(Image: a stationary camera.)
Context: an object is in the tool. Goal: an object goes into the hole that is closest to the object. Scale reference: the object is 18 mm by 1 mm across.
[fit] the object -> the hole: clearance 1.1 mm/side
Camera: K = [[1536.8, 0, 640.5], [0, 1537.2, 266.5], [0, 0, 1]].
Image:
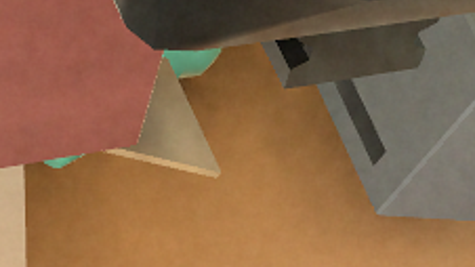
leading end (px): [191, 117]

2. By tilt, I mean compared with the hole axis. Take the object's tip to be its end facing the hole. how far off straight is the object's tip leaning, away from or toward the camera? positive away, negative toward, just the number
+12°

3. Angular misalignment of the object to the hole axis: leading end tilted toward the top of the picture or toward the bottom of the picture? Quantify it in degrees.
7° down

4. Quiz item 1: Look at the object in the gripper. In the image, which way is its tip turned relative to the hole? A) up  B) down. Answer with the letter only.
B

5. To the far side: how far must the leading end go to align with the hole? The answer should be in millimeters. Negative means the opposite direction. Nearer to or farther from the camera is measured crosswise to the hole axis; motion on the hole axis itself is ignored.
-2

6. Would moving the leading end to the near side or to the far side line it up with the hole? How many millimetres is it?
2 mm to the near side
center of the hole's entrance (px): [351, 99]
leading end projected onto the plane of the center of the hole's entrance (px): [339, 133]

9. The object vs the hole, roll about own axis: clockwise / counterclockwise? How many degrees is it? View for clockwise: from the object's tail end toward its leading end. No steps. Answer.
0°
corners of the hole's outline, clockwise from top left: [330, 35], [386, 151], [373, 166], [319, 50]
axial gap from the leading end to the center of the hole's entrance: 23 mm
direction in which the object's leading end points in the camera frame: [0.47, 0.11, 0.88]

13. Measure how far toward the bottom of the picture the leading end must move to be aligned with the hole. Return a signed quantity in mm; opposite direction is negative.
-5

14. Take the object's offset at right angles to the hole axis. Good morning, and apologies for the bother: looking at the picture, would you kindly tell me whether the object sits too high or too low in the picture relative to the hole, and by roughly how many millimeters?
Too low, by 5 mm
